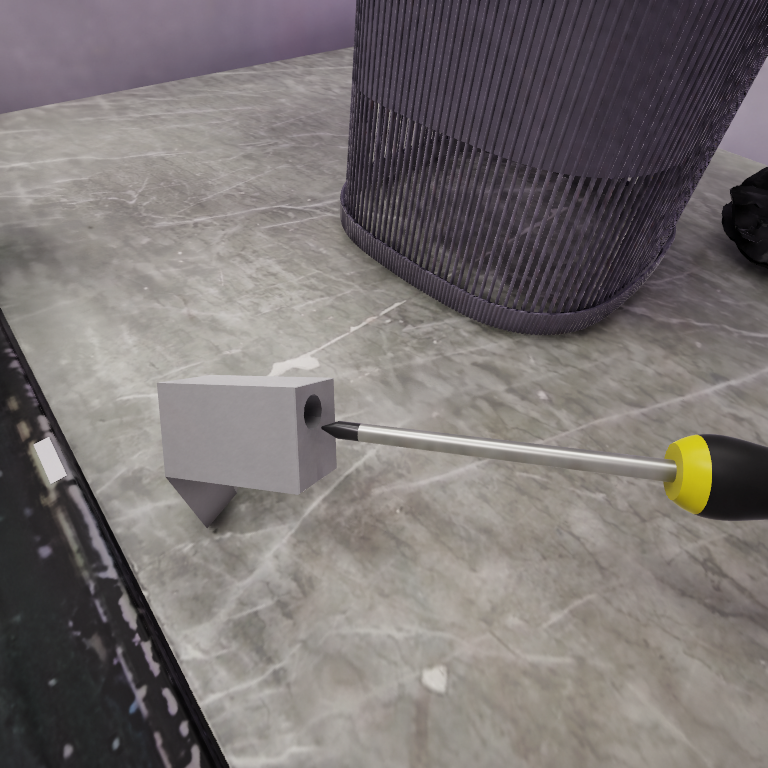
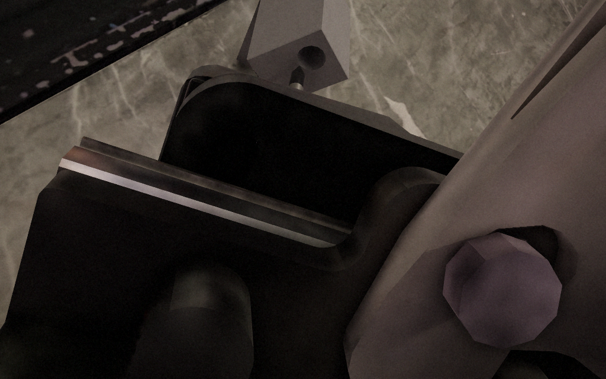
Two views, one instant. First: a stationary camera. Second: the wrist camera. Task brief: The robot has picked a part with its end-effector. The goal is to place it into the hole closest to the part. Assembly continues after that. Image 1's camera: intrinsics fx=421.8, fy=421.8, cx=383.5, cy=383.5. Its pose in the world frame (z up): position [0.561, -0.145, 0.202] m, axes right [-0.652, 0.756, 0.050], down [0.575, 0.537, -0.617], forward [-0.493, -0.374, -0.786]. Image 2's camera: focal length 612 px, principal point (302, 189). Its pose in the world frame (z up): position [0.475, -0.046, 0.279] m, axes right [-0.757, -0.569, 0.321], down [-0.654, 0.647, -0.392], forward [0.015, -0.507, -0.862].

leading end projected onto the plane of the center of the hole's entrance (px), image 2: (300, 62)
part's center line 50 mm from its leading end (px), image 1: (473, 445)
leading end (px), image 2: (299, 66)
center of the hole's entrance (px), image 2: (311, 58)
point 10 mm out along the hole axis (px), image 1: (339, 413)
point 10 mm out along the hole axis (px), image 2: (309, 72)
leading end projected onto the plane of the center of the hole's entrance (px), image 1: (313, 427)
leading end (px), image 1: (321, 427)

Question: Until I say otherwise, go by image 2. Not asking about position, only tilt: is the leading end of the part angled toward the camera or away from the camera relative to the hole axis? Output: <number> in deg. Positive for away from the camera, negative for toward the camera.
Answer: -4
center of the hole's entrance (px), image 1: (313, 412)

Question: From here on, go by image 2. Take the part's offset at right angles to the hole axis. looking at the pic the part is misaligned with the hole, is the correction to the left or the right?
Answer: to the right

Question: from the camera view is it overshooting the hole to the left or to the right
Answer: to the left

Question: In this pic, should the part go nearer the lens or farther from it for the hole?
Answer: Nearer

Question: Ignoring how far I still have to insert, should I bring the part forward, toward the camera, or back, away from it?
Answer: I should bring it forward.
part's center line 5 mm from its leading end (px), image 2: (298, 74)
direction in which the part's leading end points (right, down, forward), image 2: [0.10, -0.75, 0.65]
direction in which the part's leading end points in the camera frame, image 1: [-0.95, -0.08, 0.30]

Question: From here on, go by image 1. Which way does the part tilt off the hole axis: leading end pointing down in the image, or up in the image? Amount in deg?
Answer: up, 3°

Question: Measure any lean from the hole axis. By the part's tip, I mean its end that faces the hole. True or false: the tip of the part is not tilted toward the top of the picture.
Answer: False
